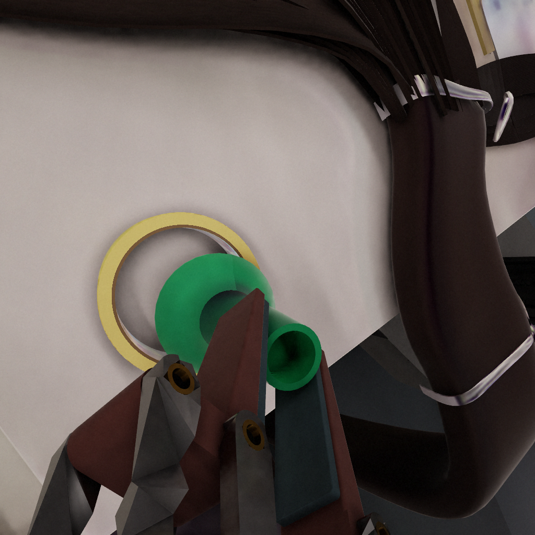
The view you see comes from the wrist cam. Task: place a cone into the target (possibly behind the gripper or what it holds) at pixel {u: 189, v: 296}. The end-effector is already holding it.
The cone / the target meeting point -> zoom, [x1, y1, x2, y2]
[60, 190, 350, 480]
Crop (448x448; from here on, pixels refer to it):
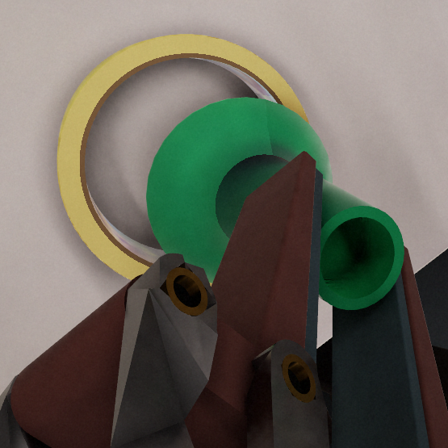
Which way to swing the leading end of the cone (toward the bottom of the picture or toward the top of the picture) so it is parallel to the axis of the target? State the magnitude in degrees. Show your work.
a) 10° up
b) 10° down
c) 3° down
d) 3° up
Leading end at (243, 190)
50 mm back along its center line: (288, 220)
If it were straight, that would be at (290, 212)
The difference has a component of 8.7 px toward the bottom of the picture
At about 3.48 px/mm, that's 8.7 / 3.48 = 2.5 mm
Its back end leans asin(2.5 / 50) = 3° that way, so its leading end points toward the top of the picture
So: c
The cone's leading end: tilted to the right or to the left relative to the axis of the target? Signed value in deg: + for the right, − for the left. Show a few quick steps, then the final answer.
Leading end at (243, 190)
50 mm back along its center line: (288, 220)
If it were straight, that would be at (290, 212)
The difference has a component of 1.6 px to the left
At about 3.28 px/mm, that's 1.6 / 3.28 = 0.5 mm
Its back end leans asin(0.5 / 50) = 1° that way, so its leading end points to the right
So: 1
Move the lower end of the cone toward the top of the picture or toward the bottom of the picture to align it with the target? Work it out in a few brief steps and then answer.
Leading end at (243, 190), target at (200, 163)
Gap along the axis ≈ 4.4 mm
Pushed straight in, it lands at (240, 189)
Its miss has a component of 27.4 px toward the bottom of the picture
Scale that way ≈ 2.69 px/mm
Offset = 27.4 / 2.69 = 10.2 mm
So: Up
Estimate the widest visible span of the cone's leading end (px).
190
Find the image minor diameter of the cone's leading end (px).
177
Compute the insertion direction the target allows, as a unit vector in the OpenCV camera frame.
[-0.40, 0.00, 0.92]
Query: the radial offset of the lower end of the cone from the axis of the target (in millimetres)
18.3
